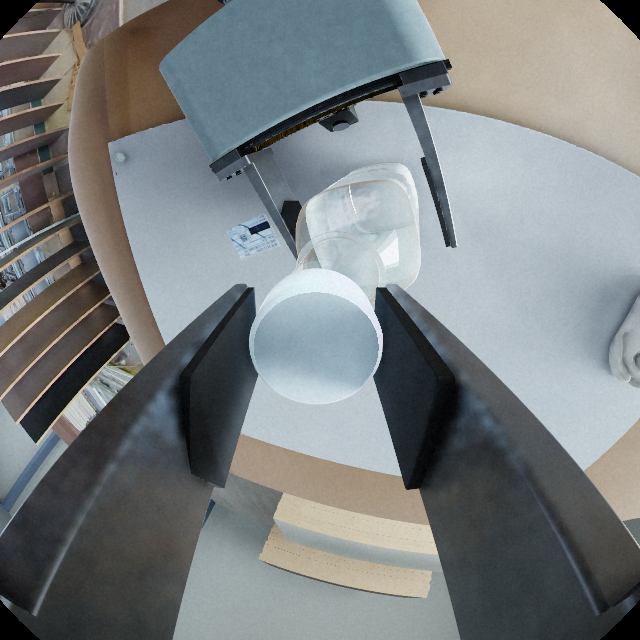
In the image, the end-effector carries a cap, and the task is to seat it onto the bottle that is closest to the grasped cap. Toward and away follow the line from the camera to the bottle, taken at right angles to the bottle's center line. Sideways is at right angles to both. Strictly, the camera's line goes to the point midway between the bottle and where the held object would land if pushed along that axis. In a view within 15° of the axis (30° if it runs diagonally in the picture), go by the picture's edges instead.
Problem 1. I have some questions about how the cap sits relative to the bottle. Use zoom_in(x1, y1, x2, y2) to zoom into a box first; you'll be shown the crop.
zoom_in(240, 230, 430, 420)
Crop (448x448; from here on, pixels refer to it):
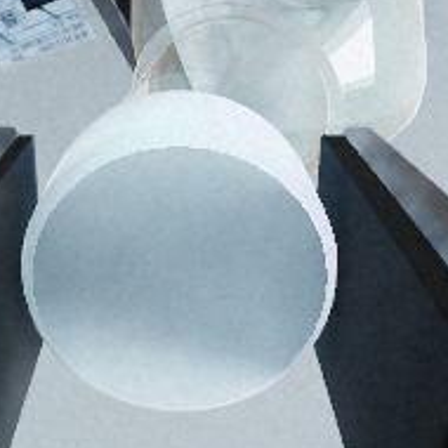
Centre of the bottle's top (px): [205, 166]
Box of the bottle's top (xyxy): [109, 70, 309, 248]
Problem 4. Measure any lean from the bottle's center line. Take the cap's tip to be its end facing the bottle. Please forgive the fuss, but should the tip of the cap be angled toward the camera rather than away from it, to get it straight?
Yes
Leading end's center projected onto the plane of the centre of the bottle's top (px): [207, 167]
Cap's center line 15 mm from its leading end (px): [179, 268]
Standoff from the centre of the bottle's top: 14 mm
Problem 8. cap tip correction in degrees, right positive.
10
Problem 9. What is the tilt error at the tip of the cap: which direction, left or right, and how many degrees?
Left, 10°
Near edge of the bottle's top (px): [248, 84]
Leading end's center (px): [180, 220]
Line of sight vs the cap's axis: 23°
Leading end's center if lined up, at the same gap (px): [178, 218]
